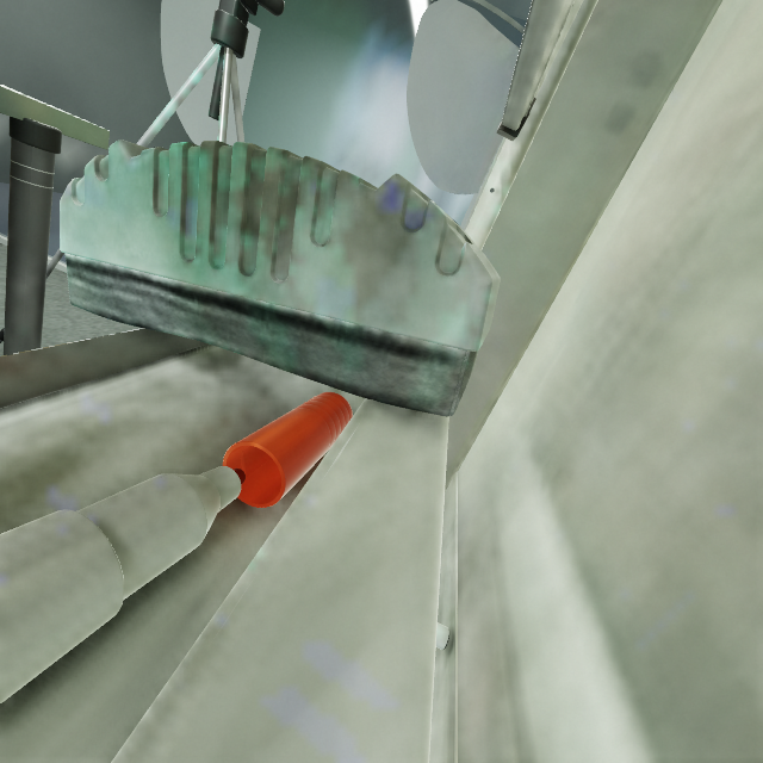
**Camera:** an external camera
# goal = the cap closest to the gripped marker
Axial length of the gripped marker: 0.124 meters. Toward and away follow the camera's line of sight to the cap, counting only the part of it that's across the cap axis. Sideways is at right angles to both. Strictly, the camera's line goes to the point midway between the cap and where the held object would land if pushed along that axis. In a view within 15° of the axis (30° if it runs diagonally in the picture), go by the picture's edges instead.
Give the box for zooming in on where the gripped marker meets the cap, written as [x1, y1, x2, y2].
[130, 400, 330, 600]
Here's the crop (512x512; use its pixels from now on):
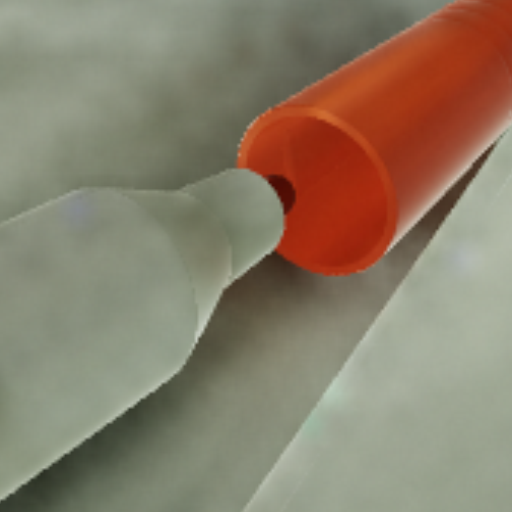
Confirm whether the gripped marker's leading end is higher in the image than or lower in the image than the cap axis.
higher
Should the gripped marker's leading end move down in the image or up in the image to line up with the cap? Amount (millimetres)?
1.6 mm down
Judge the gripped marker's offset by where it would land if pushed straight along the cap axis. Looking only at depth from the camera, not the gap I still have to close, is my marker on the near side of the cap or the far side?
It's on the near side.
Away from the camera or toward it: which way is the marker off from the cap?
toward
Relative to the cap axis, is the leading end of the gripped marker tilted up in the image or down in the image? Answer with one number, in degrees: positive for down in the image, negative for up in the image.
5.6
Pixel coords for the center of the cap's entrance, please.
x=314, y=192
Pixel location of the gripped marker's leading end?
x=286, y=189
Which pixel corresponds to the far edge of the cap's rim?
x=265, y=229
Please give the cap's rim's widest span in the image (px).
165
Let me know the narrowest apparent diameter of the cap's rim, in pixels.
126
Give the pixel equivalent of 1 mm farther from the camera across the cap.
9.0
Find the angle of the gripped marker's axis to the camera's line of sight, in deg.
47.5
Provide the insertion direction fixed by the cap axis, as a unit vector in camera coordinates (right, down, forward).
[0.28, -0.24, 0.93]
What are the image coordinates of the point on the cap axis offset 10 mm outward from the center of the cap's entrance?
x=234, y=255
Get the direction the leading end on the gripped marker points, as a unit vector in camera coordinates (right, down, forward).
[0.35, -0.17, 0.92]
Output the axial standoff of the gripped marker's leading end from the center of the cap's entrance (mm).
3.3
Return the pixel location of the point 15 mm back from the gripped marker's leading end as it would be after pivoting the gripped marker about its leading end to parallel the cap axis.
x=143, y=296
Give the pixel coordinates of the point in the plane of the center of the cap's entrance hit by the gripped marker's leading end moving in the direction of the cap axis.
x=311, y=170
